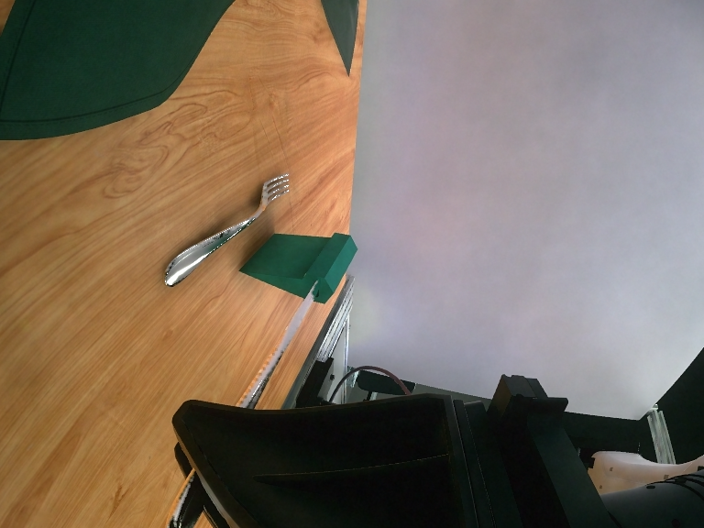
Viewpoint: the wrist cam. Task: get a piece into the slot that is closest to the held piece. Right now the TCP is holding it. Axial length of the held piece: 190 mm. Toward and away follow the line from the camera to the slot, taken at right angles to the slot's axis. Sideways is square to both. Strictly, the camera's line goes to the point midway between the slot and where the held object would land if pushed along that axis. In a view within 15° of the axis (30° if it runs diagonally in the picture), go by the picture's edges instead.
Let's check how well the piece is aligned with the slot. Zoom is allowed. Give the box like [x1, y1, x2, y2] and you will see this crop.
[250, 260, 350, 360]
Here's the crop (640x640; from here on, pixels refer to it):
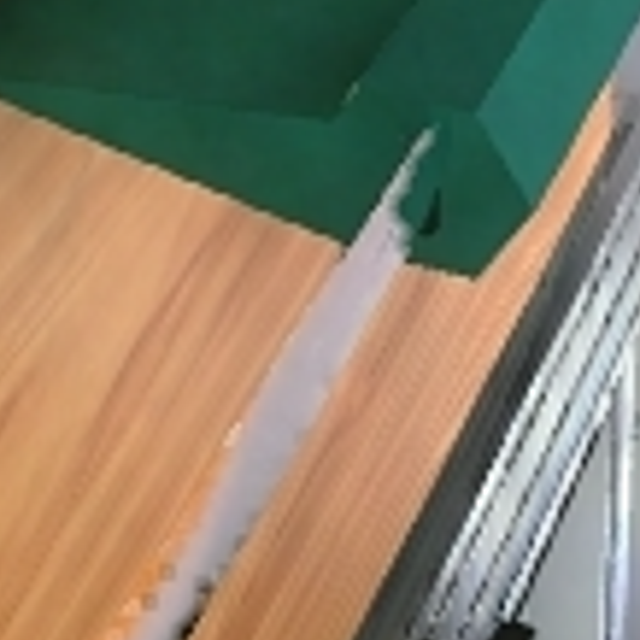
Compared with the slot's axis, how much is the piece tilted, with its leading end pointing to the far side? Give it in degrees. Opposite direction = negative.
18.9
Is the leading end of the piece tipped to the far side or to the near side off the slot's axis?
Far side
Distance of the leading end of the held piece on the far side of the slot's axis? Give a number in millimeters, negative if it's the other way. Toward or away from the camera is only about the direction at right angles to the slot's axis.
-10.1
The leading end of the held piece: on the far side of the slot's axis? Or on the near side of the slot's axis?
Near side
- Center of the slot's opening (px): x=418, y=185
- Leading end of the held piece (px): x=447, y=137
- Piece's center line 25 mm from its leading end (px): x=395, y=223
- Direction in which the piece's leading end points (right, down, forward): [0.12, -0.29, 0.95]
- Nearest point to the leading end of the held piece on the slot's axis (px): x=412, y=195
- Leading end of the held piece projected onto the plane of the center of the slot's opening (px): x=453, y=127
